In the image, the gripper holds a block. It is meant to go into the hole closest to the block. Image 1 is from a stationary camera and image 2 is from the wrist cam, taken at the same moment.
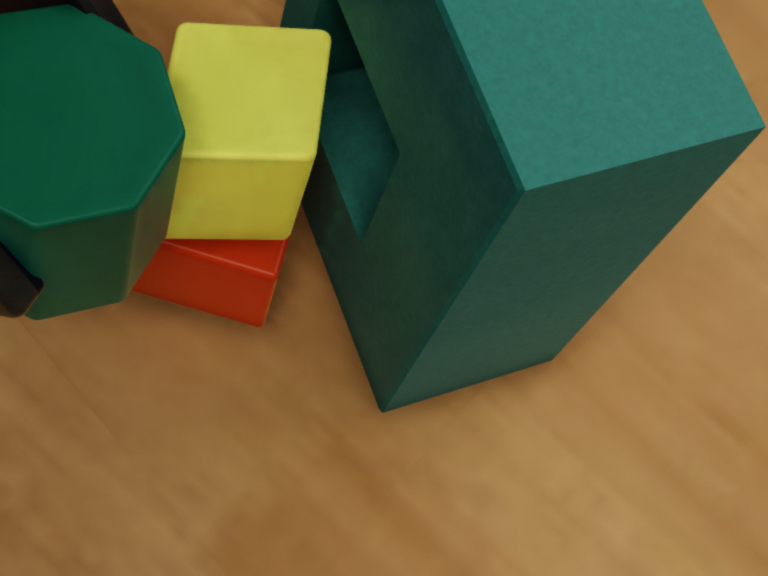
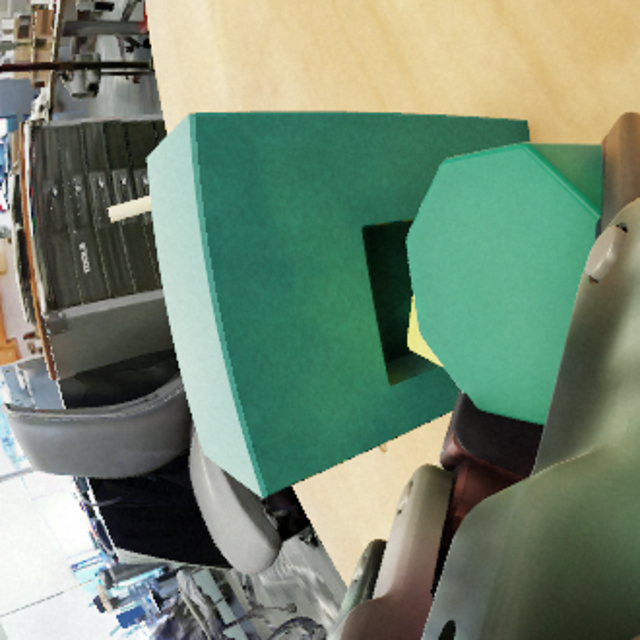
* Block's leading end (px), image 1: (164, 147)
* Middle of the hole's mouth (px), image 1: (344, 115)
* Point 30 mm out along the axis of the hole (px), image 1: (194, 150)
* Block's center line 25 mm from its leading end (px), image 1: (14, 175)
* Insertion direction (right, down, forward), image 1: [0.92, -0.26, 0.30]
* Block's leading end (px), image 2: (492, 267)
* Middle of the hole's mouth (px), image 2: (435, 291)
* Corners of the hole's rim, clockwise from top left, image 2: (361, 226), (475, 210), (495, 344), (389, 386)
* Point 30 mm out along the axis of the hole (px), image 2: (525, 289)
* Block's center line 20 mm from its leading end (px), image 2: (583, 267)
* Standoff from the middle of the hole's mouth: 39 mm
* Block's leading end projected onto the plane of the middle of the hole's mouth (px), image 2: (369, 275)
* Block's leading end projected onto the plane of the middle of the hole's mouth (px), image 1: (377, 98)
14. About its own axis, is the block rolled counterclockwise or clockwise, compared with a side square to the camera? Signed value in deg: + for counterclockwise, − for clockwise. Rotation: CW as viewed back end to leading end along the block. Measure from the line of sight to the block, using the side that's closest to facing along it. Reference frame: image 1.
27
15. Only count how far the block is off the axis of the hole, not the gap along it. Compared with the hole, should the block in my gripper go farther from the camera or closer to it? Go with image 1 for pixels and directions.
It should go farther from the camera.
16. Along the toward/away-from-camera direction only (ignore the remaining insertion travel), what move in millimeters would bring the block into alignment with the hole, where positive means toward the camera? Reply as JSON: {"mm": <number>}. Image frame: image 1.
{"mm": -21}
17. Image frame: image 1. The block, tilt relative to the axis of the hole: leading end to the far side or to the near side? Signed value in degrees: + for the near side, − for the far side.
-1
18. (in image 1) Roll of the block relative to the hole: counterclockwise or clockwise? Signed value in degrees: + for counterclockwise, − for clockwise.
0
